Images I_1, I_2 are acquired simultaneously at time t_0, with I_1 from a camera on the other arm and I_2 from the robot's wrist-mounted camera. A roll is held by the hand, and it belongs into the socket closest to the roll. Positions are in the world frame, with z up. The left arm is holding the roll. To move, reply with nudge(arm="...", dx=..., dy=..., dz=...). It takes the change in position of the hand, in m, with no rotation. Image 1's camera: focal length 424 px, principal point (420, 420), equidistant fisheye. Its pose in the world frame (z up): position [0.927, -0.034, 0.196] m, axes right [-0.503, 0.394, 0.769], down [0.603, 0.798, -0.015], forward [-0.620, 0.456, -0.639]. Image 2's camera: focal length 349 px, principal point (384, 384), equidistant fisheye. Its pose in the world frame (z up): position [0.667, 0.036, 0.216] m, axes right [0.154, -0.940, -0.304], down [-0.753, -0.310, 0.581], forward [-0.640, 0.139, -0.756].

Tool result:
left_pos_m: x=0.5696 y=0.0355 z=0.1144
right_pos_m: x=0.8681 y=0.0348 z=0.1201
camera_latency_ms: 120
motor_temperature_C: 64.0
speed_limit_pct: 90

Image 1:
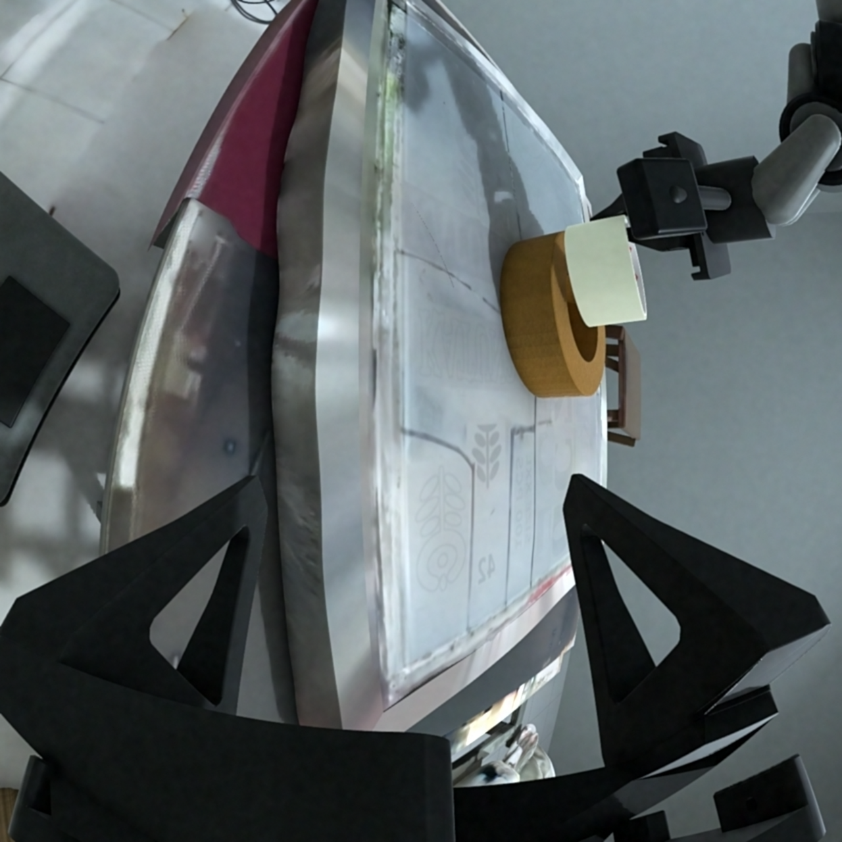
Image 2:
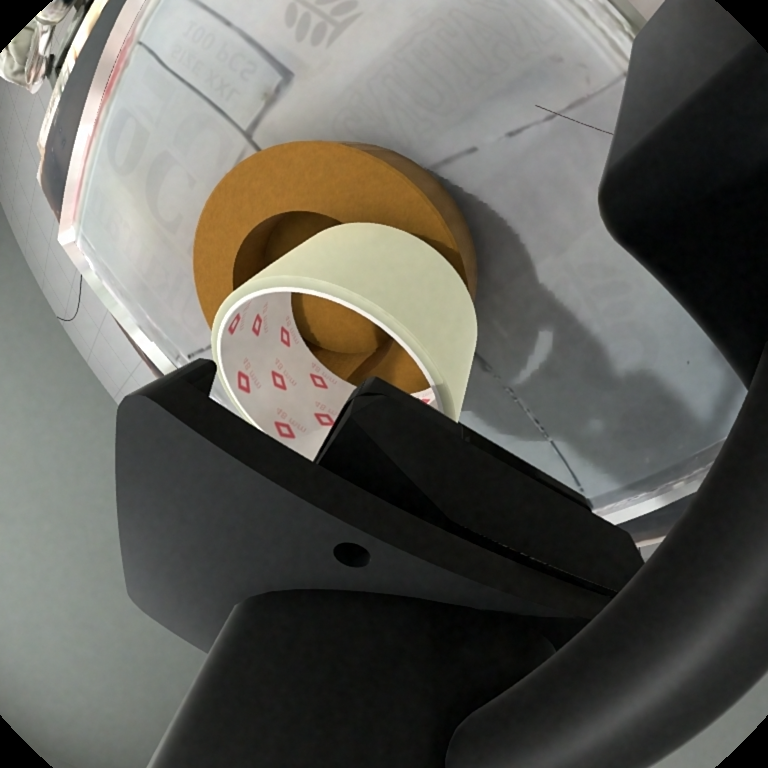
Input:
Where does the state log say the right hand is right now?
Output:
x=0.8681 y=0.0348 z=0.1201
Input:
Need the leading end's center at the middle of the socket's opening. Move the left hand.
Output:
nudge(arm="left", dx=-0.0043, dy=0.0343, dz=-0.0076)
